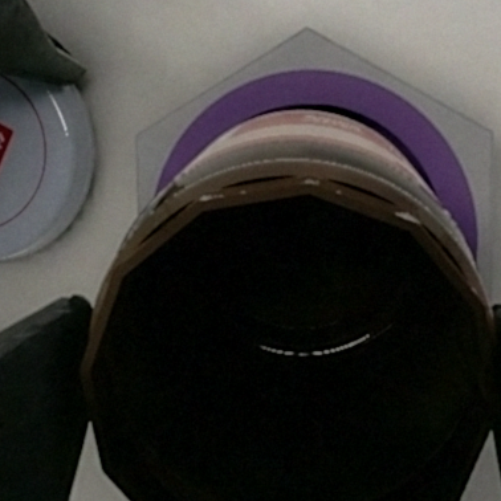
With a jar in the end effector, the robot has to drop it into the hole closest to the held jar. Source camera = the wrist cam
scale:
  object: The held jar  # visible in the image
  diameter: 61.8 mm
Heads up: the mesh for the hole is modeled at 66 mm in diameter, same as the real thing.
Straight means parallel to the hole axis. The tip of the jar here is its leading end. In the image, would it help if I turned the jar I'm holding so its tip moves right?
Yes
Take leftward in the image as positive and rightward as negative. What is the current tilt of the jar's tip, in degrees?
10.6°
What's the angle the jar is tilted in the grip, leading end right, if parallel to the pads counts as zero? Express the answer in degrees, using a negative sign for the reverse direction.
-1.2
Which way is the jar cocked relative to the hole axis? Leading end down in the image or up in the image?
Up
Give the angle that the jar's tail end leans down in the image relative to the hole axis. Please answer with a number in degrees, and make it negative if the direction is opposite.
4.9
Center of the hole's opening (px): [308, 238]
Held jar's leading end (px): [301, 242]
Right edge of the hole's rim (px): [443, 241]
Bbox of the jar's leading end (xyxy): [176, 116, 426, 361]
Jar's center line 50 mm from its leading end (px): [297, 298]
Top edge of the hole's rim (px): [308, 103]
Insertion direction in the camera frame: [0.18, -0.10, 0.98]
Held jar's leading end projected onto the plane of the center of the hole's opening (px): [311, 236]
